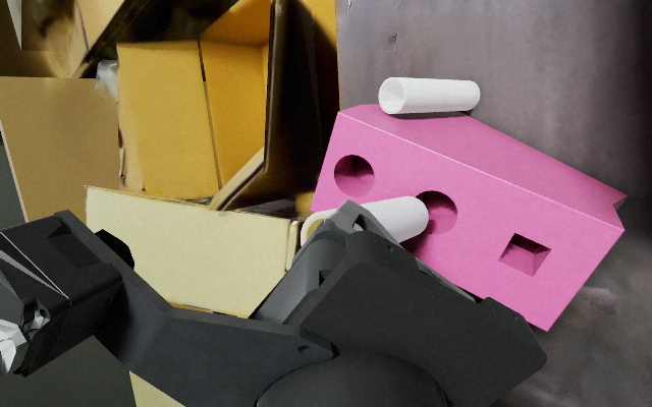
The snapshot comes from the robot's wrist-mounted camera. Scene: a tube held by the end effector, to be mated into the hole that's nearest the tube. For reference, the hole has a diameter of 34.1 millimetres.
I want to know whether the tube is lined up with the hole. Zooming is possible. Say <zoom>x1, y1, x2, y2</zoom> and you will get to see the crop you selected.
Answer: <zoom>330, 180, 480, 330</zoom>
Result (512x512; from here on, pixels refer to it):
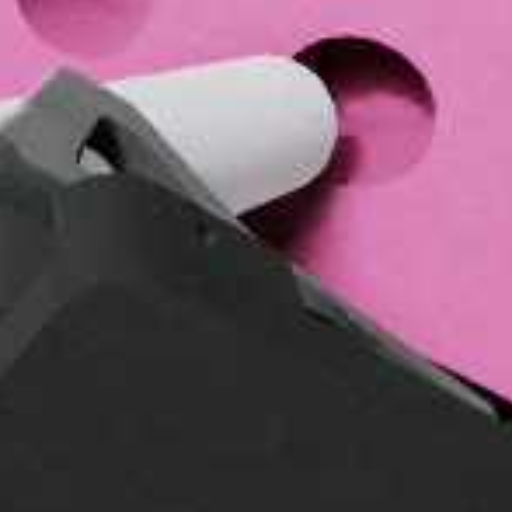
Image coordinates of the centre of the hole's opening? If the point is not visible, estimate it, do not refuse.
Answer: x=352, y=112
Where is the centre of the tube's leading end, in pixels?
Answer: x=268, y=124
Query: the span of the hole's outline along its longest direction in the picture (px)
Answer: 167 px
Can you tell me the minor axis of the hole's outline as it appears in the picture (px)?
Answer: 147 px
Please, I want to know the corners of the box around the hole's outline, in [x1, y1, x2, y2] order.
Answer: [272, 35, 436, 187]
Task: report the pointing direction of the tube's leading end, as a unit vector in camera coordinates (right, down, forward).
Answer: [0.54, -0.08, 0.84]
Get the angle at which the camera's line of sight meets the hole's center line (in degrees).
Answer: 24°
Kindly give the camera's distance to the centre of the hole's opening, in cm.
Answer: 29.2 cm
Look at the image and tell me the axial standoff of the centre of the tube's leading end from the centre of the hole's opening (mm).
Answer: 11.3 mm
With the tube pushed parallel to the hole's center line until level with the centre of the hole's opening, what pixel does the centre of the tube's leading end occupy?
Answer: x=282, y=105
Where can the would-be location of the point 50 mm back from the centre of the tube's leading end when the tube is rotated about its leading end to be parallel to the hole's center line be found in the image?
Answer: x=191, y=224
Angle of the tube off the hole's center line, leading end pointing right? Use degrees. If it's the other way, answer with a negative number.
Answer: 7
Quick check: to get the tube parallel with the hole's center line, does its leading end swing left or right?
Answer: left
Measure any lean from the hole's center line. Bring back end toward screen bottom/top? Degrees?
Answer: Toward screen bottom, 13°
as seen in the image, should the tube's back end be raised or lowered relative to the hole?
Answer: it should be lowered.
